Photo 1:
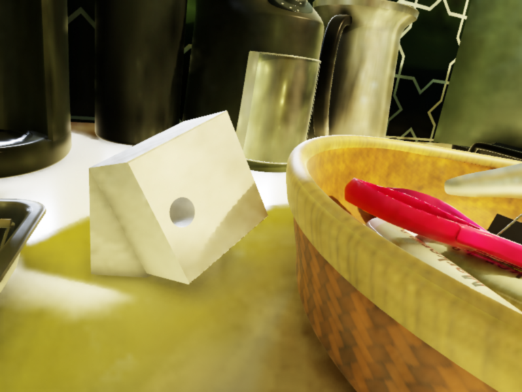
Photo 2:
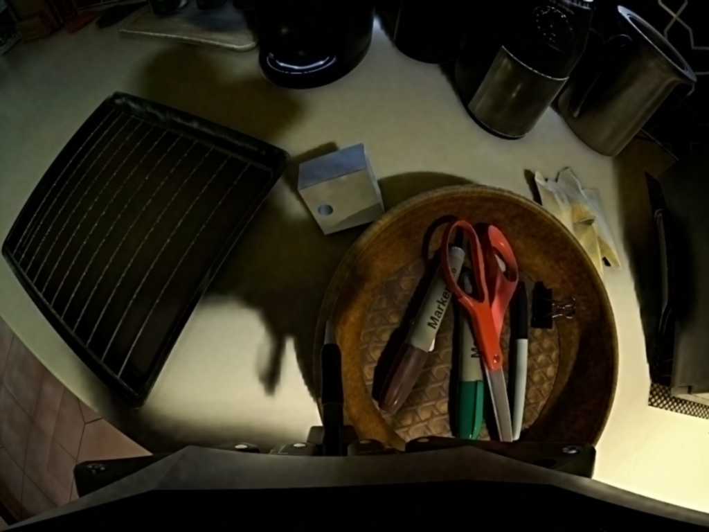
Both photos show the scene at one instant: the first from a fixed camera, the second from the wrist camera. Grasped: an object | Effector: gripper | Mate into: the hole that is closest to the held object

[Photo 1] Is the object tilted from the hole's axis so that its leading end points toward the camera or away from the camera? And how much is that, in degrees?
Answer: Away, 1 degree
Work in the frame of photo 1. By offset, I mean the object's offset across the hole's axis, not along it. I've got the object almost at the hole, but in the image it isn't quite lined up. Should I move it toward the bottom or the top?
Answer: bottom
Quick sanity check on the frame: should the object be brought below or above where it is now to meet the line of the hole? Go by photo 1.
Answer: Below
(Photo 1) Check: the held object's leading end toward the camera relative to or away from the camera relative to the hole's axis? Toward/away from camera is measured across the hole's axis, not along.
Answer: Toward
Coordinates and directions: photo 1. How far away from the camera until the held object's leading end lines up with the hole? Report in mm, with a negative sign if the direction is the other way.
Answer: 1
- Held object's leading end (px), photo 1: x=446, y=187
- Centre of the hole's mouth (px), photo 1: x=182, y=212
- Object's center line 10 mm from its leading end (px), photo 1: x=502, y=182
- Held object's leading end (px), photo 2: x=329, y=320
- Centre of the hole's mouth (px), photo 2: x=325, y=210
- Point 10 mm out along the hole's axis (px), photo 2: x=325, y=219
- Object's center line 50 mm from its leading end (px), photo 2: x=332, y=408
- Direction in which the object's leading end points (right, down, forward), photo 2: [-0.06, -0.76, 0.64]
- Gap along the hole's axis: 95 mm
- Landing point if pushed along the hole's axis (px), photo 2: x=325, y=203
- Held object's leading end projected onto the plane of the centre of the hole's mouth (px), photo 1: x=181, y=193
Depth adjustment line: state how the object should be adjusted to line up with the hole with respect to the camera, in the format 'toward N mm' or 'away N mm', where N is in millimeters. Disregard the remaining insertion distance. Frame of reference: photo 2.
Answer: away 7 mm
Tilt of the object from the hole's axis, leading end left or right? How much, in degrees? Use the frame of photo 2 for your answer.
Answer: Right, 1 degree
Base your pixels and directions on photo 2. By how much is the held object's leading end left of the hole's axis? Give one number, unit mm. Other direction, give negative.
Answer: 0
